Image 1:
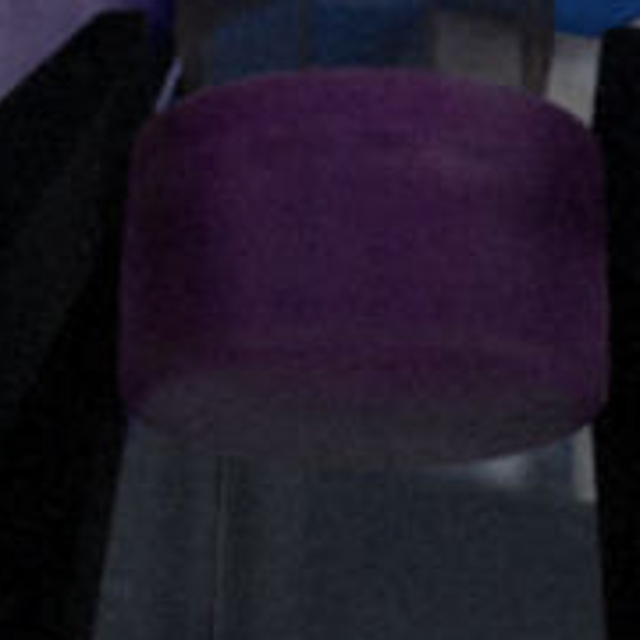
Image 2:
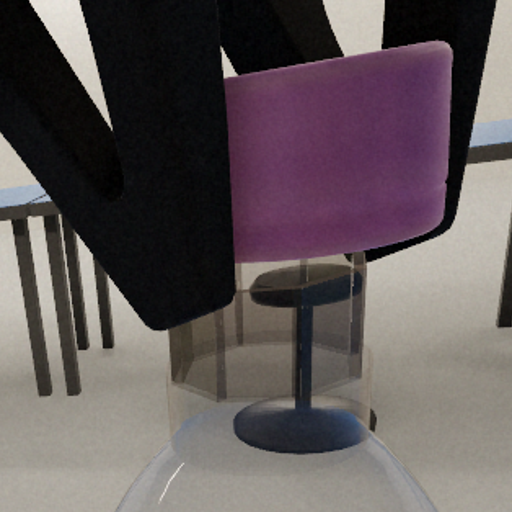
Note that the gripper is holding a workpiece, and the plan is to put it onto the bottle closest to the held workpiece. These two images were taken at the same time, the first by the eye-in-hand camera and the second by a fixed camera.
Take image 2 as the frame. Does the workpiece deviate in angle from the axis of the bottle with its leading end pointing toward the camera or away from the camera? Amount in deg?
0 deg
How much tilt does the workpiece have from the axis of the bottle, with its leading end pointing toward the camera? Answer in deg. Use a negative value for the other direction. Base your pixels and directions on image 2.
0
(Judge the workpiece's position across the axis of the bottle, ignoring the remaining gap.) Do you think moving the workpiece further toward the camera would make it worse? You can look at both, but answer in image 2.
Yes
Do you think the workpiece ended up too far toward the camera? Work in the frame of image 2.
Yes
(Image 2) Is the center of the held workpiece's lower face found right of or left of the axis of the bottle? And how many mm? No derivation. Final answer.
right, 4 mm
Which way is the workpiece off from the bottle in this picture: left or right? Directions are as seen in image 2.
right
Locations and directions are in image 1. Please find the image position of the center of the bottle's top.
(365, 72)
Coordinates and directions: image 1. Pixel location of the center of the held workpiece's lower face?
(366, 168)
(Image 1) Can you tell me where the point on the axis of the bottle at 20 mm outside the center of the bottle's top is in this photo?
(360, 375)
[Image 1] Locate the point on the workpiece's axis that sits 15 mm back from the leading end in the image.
(363, 389)
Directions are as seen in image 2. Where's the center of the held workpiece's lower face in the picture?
(295, 233)
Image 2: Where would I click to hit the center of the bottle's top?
(264, 268)
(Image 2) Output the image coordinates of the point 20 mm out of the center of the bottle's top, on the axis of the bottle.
(263, 85)
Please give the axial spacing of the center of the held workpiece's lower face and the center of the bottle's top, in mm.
4 mm
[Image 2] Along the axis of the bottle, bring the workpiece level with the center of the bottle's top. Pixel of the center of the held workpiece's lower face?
(294, 272)
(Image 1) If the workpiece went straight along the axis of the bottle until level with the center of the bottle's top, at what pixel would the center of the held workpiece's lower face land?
(367, 107)
